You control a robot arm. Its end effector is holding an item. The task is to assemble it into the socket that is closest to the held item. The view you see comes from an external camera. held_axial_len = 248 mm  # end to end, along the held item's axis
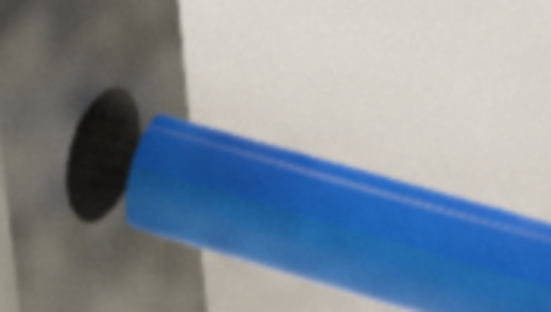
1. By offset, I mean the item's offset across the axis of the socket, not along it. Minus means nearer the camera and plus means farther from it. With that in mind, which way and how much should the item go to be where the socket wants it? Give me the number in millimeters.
-1.8 mm
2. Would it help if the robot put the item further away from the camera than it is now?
No
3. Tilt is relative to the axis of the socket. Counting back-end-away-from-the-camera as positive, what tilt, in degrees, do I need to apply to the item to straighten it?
-9 degrees
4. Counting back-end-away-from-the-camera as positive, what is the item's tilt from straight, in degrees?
9 degrees
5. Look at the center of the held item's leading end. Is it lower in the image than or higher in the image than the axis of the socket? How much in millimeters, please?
Lower, 0.4 mm
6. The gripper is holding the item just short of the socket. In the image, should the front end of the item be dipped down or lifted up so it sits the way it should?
down
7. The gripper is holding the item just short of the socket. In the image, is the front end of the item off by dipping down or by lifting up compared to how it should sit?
up
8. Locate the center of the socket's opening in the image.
(104, 154)
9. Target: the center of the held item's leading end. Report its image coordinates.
(145, 169)
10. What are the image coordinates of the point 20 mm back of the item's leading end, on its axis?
(430, 255)
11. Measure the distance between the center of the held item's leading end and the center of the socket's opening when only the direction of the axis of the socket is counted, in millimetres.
2.4 mm
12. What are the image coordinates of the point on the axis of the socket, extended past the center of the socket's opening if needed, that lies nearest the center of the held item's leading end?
(134, 161)
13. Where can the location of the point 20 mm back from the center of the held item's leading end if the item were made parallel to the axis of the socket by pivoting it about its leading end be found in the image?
(420, 230)
